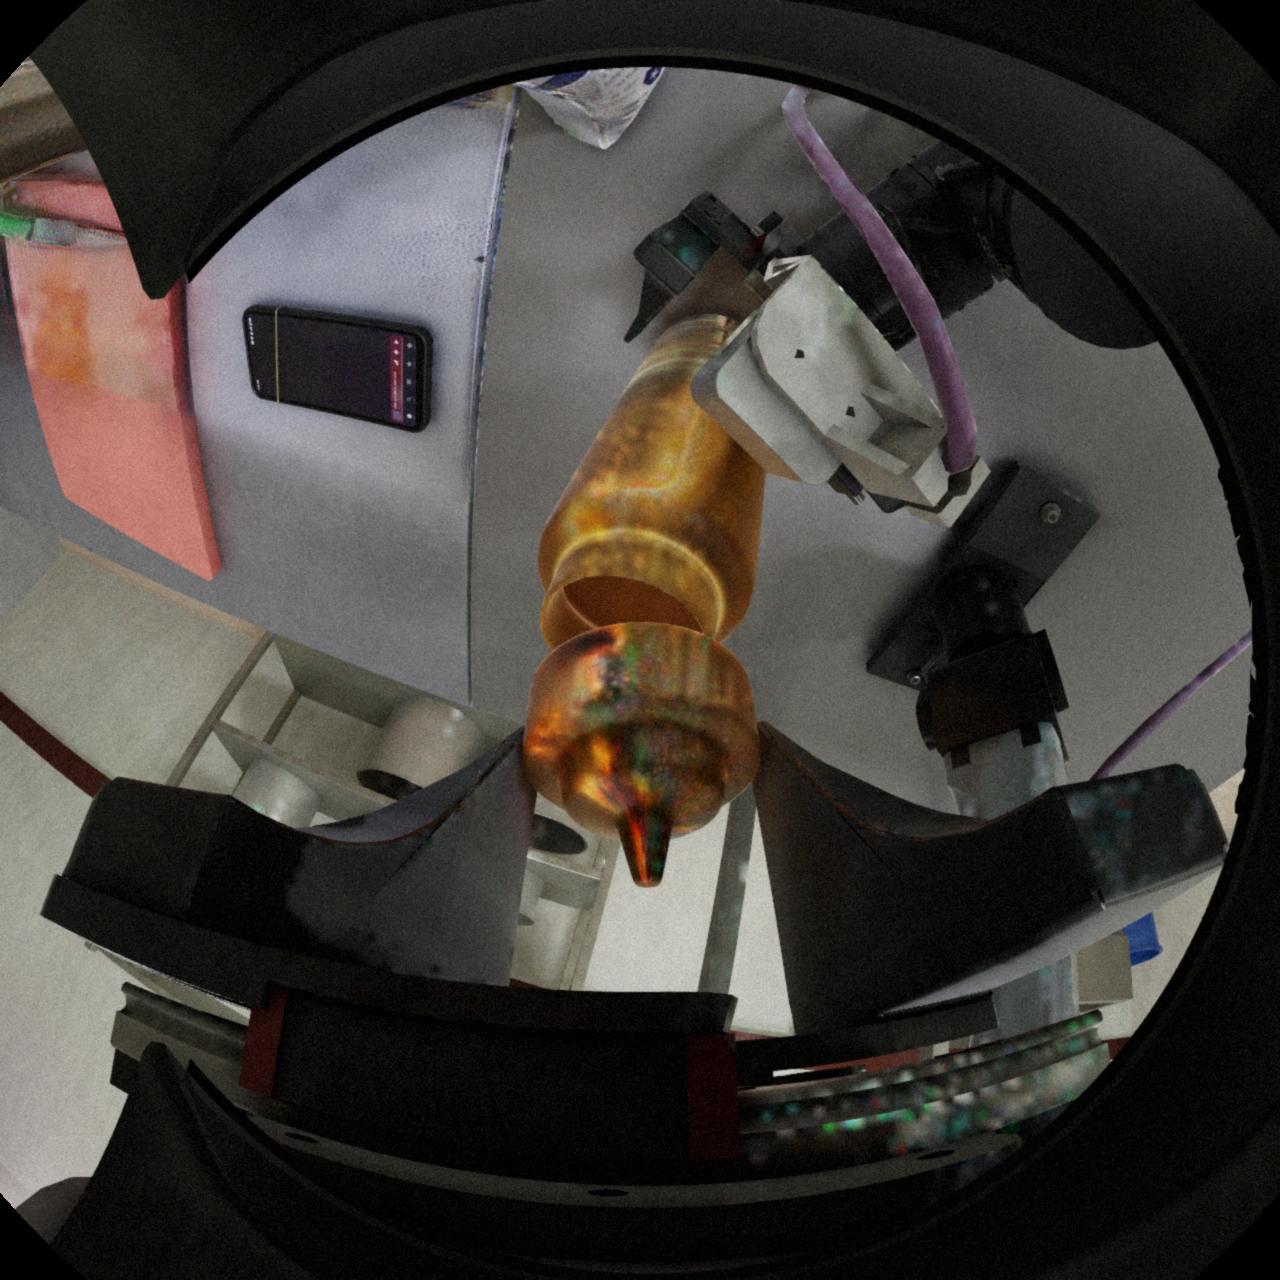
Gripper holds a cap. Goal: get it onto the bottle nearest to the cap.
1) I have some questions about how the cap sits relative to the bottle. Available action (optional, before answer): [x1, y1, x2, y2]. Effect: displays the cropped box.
[480, 490, 920, 930]
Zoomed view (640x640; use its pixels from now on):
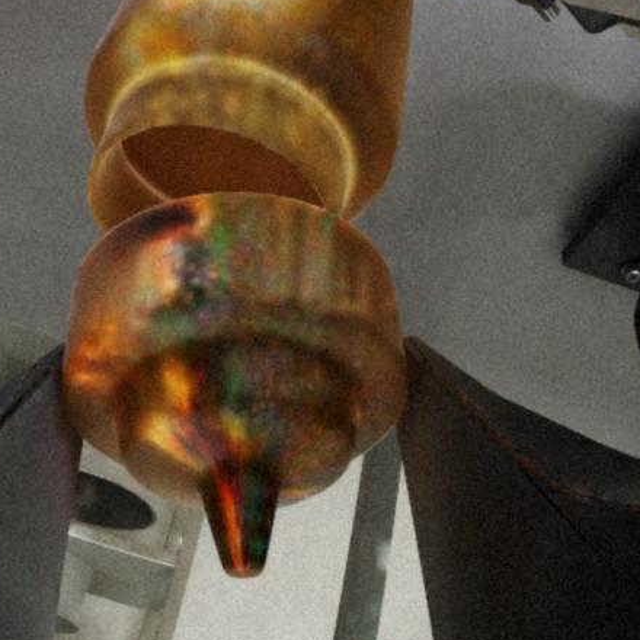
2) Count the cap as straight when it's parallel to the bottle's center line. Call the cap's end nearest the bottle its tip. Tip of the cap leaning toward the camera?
No
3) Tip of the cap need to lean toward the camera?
Yes
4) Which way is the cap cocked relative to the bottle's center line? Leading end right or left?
left
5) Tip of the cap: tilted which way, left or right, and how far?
12° to the left
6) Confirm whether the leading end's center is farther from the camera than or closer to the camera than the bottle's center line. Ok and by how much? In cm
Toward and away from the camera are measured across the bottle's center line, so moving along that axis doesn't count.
0.4 cm closer
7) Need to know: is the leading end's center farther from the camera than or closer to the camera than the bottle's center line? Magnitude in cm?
0.4 cm closer
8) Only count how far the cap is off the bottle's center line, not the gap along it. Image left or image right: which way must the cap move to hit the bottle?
Image left
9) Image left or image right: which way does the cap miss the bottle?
Image right
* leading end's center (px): (233, 309)
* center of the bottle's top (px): (207, 219)
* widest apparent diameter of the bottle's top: 258 px
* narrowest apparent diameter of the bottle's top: 168 px
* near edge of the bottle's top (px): (232, 127)
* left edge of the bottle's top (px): (84, 183)
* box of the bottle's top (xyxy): [85, 120, 336, 300]
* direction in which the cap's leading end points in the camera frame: [-0.02, -0.69, 0.72]
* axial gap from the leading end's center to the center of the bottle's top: 2.2 cm
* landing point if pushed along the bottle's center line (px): (257, 219)
